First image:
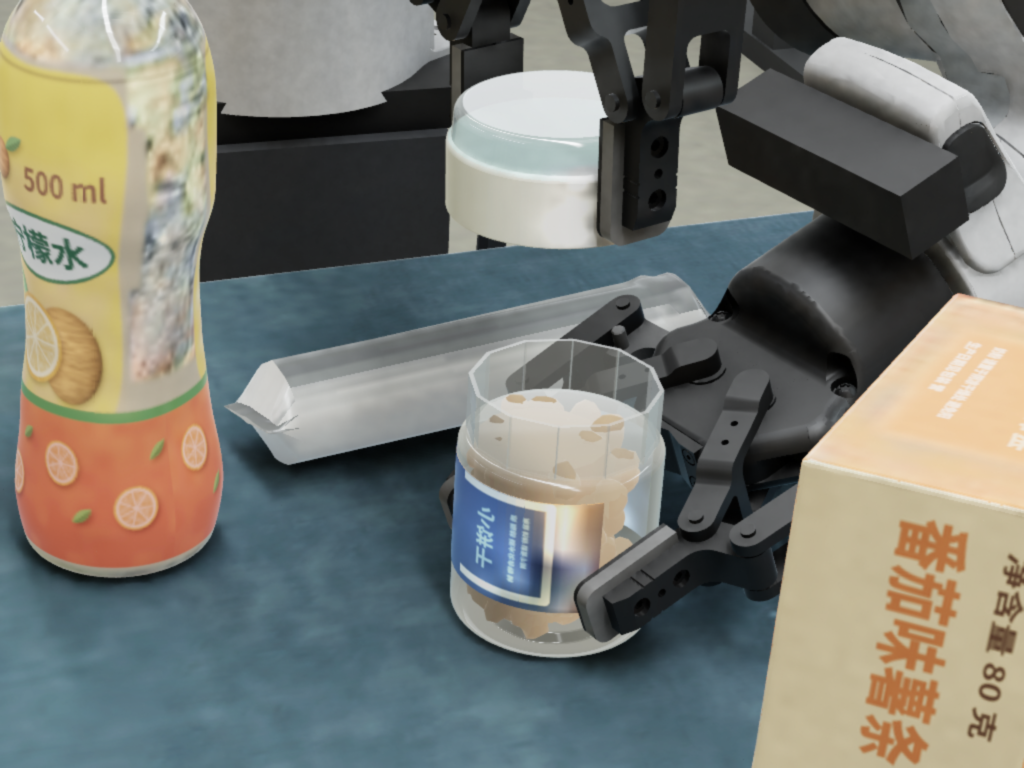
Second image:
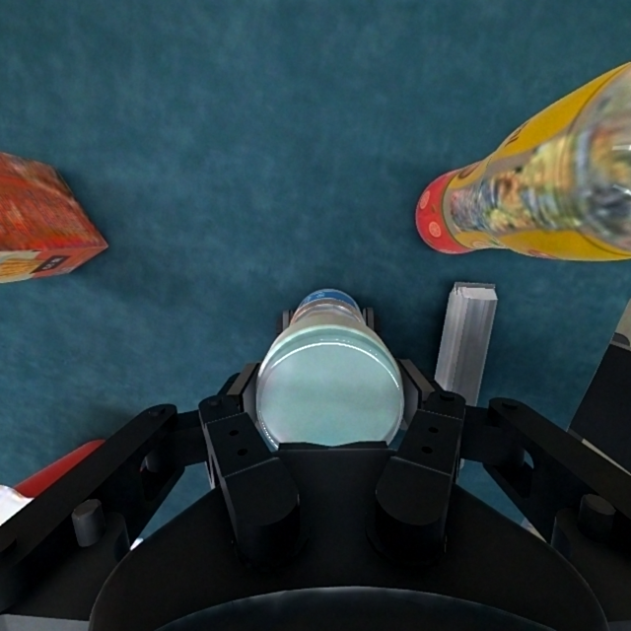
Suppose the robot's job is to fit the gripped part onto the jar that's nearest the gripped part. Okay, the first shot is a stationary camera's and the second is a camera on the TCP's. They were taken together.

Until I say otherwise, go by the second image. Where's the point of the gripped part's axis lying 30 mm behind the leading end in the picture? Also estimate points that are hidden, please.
(329, 406)
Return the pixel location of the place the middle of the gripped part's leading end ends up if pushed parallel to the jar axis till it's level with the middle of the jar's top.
(328, 340)
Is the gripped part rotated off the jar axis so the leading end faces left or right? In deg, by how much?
Left, 1°
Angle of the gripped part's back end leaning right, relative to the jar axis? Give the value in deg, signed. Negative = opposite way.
+1
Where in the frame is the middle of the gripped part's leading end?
(328, 376)
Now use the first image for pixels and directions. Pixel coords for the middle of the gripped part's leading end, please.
(558, 204)
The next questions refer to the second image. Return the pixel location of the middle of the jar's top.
(327, 348)
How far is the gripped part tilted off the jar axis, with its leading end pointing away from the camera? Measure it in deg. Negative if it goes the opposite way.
+1
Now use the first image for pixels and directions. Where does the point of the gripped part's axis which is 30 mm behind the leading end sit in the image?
(560, 110)
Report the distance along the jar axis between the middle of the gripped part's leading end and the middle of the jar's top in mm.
60.6 mm
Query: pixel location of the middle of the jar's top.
(565, 380)
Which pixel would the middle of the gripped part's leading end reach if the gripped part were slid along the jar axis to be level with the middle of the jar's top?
(548, 384)
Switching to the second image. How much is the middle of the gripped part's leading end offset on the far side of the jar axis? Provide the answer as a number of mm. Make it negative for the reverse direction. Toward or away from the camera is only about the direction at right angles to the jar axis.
-6.3
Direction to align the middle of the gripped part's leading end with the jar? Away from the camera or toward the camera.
Away
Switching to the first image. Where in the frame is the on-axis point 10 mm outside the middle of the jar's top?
(567, 352)
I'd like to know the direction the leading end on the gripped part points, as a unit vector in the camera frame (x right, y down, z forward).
[-0.02, 0.90, 0.44]
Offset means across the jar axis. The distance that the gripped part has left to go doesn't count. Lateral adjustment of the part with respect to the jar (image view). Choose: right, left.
Right
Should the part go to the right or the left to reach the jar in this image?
The right
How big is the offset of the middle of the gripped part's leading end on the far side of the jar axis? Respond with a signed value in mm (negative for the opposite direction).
-3.4
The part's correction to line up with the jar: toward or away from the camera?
Away
